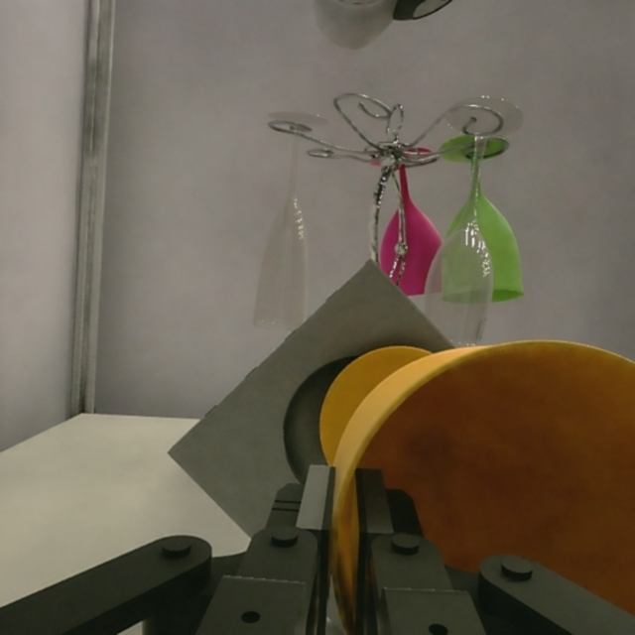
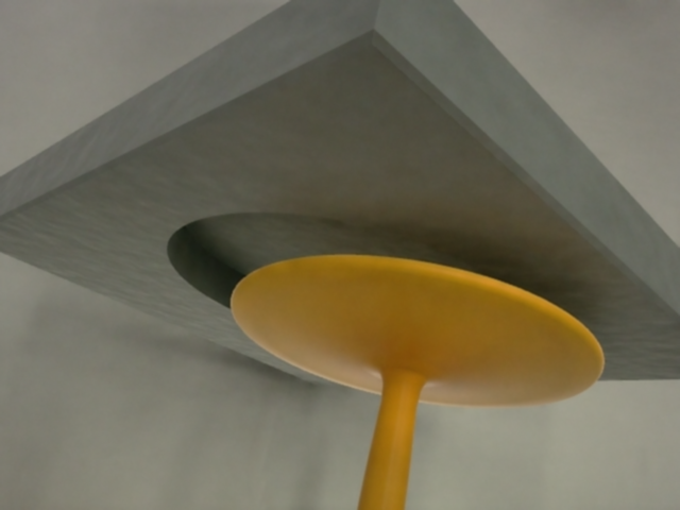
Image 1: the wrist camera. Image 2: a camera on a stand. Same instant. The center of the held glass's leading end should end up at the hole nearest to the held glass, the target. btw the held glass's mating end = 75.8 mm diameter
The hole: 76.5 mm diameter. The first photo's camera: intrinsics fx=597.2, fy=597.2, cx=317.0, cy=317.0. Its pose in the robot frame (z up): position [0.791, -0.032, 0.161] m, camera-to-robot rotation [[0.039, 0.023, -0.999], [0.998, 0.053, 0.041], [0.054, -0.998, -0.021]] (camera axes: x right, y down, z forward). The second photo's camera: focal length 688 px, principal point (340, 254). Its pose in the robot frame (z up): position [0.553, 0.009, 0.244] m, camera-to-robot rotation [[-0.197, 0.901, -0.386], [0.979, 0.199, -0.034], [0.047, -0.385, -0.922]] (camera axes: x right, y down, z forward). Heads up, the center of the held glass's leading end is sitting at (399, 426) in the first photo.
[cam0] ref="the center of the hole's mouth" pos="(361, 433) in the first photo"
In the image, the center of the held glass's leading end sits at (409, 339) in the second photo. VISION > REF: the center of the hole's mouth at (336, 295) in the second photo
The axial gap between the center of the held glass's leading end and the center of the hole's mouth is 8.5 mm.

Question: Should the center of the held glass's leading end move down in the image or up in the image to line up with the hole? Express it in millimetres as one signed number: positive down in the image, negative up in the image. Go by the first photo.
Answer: 5.3

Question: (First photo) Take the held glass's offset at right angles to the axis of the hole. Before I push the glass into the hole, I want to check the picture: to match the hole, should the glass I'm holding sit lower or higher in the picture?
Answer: lower

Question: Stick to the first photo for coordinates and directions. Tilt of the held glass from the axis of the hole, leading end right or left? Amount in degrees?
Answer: 0°

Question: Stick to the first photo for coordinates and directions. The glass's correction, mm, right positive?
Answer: -17.3 mm

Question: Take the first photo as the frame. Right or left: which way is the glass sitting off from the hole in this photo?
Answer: right

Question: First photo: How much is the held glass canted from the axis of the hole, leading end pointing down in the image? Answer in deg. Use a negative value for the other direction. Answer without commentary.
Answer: 3
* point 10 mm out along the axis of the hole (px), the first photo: (363, 438)
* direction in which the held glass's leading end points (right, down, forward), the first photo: [-0.03, 0.03, 1.00]
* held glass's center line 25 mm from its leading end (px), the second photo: (389, 460)
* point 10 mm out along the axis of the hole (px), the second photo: (327, 338)
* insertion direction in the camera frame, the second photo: [0.20, -0.90, 0.39]
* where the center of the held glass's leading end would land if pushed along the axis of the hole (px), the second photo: (416, 301)
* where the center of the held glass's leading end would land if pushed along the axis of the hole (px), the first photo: (396, 422)

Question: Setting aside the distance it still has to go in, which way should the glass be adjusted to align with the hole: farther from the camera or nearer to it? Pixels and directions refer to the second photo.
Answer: Farther

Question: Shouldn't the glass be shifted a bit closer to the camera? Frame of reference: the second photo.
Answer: No
